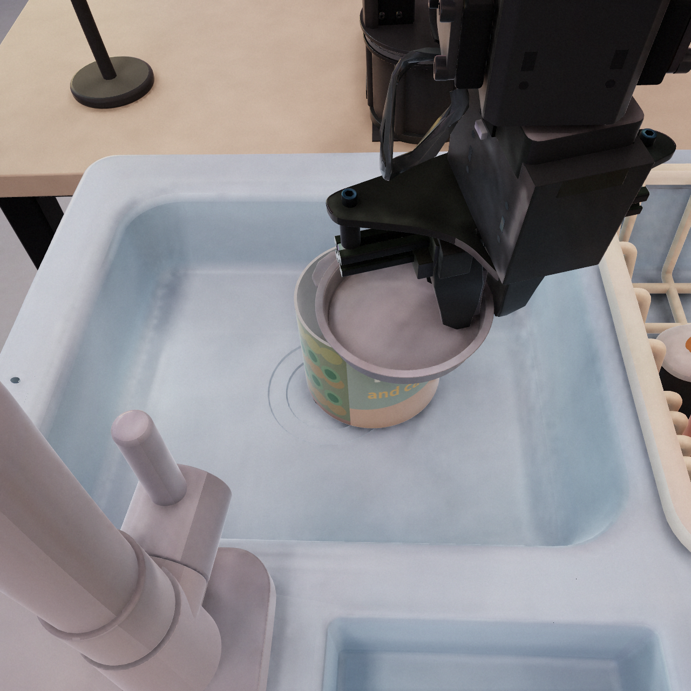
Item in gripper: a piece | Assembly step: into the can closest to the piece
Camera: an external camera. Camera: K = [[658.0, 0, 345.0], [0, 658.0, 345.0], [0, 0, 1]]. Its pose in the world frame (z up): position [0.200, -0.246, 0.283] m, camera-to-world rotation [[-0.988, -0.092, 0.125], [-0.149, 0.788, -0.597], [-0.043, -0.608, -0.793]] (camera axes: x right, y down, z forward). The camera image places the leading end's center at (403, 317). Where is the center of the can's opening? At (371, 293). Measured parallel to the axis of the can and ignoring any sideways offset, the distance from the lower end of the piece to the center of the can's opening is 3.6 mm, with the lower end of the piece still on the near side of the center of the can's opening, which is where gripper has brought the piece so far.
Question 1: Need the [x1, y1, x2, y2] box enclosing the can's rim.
[296, 240, 445, 353]
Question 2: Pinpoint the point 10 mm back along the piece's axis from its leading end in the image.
(403, 301)
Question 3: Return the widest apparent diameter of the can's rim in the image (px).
150 px
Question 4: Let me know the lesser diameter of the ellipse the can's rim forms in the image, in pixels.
112 px
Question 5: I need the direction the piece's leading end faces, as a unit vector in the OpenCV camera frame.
[0.04, 0.55, 0.83]
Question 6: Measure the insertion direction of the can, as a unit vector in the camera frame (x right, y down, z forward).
[0.04, 0.61, 0.79]
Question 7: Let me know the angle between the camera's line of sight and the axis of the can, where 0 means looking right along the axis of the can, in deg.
42.0°
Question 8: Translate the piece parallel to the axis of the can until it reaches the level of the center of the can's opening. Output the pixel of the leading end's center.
(402, 323)
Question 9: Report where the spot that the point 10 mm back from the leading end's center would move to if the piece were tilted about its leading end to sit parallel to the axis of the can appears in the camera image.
(403, 300)
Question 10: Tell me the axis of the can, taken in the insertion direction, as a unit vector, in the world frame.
[0.00, 0.00, -1.00]
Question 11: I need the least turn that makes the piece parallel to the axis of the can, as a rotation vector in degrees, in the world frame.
[4, 1, 0]
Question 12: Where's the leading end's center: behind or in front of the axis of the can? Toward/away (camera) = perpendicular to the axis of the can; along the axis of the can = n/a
In front
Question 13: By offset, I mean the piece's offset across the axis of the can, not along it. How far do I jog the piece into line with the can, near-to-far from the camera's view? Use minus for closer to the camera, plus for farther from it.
+15.9 mm
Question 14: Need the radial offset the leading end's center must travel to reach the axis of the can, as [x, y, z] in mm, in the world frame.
[14.3, -14.4, 0.0]
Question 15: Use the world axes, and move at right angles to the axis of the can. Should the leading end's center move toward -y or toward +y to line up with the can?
-y
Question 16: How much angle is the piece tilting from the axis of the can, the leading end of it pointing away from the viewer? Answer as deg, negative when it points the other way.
3.8
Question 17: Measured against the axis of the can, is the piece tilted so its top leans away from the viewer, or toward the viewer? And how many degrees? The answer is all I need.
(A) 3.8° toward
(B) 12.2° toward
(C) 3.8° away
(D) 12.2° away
A
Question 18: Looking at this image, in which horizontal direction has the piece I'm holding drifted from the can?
To the right.
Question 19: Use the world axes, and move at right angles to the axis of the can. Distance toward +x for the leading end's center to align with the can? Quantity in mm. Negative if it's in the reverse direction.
14.3
